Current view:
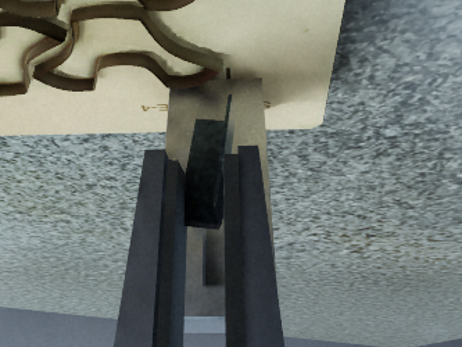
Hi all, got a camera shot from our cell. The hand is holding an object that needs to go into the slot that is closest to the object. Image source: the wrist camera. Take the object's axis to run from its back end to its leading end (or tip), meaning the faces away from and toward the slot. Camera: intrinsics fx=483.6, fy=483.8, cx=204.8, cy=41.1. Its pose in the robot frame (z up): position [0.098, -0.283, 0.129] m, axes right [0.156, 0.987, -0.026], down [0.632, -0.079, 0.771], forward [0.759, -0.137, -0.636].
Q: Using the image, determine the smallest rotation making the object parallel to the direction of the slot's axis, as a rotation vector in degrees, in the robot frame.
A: [0, 1, 0]
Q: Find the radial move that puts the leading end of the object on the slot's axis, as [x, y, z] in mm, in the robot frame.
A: [-0.1, -1.2, -3.6]
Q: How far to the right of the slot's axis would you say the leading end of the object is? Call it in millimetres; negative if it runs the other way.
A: 0.2
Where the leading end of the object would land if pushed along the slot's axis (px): (227, 248)
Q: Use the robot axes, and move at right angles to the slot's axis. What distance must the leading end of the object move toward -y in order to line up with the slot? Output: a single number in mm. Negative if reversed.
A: 1.2
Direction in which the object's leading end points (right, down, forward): [0.11, 0.64, 0.76]
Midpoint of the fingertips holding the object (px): (204, 167)
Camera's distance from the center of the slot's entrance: 16.1 cm
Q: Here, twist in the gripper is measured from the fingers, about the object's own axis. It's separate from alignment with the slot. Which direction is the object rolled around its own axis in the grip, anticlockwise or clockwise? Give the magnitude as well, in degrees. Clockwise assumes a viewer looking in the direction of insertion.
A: Clockwise, 7.9 deg
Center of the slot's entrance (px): (223, 236)
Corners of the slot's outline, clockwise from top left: (204, 192), (242, 191), (246, 285), (202, 286)
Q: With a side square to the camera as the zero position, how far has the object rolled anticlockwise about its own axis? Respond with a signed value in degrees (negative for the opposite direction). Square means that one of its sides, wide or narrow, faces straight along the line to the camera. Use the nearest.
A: -21.6
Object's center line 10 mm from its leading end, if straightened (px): (202, 149)
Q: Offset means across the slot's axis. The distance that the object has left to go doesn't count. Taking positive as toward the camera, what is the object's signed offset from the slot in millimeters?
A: +3.8 mm
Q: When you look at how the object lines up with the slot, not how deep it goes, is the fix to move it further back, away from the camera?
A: Yes
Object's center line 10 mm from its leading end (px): (202, 149)
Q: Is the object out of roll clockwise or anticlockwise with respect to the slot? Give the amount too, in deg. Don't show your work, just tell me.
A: Clockwise, 7.7 deg
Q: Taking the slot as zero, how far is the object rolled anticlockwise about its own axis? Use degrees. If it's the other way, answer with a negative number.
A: -7.7
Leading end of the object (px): (208, 171)
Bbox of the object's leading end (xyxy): [176, 120, 235, 231]
